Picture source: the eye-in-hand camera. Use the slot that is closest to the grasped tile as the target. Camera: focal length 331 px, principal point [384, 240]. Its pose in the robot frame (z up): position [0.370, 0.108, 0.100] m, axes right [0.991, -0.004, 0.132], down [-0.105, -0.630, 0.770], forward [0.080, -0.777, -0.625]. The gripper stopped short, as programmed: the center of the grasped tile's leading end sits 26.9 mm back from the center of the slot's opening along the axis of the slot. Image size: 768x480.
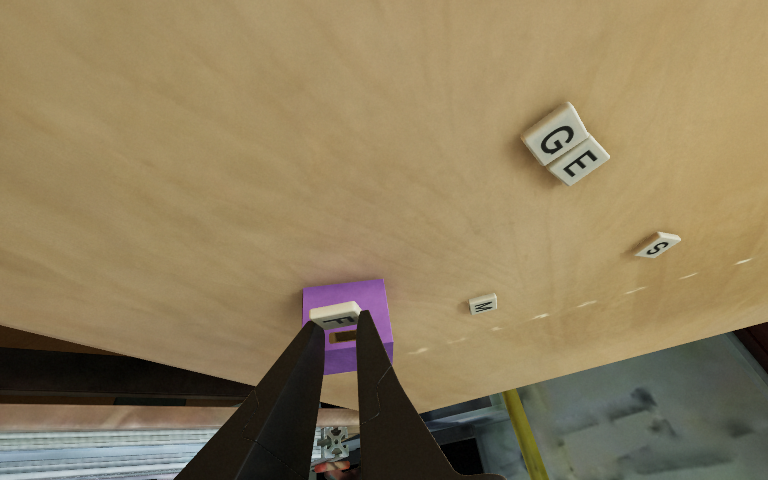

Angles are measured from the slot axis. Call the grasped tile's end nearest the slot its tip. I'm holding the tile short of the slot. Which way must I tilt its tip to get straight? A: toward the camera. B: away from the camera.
A
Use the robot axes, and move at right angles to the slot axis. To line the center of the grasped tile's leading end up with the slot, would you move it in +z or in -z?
-z
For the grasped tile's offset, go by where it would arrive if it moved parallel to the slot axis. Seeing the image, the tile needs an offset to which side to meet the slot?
The right
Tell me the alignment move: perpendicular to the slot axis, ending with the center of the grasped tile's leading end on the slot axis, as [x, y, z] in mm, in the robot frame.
[1.5, 0.0, -5.5]
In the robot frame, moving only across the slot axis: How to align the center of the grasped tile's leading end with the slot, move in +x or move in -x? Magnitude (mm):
2 mm +x
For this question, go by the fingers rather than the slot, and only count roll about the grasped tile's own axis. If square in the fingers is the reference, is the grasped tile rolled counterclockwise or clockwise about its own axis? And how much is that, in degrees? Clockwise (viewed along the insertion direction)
1° counterclockwise
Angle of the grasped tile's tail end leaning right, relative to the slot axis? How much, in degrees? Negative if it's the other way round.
-12
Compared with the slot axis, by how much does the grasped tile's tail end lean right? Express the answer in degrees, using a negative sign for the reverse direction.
-12
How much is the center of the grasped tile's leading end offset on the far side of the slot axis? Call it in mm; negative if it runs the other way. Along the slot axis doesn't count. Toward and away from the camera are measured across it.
-5
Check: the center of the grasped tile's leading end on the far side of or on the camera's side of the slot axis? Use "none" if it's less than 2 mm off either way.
Camera's side
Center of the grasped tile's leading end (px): [345, 322]
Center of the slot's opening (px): [352, 335]
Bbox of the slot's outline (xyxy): [333, 328, 372, 342]
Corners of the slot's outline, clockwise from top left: [333, 333], [371, 328], [372, 337], [333, 342]
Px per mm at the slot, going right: 2.0
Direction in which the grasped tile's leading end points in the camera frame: [0.18, 0.47, 0.86]
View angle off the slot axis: 24°
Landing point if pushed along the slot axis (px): [350, 346]
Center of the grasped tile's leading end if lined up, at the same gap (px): [348, 310]
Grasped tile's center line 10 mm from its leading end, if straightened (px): [342, 311]
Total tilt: 14°
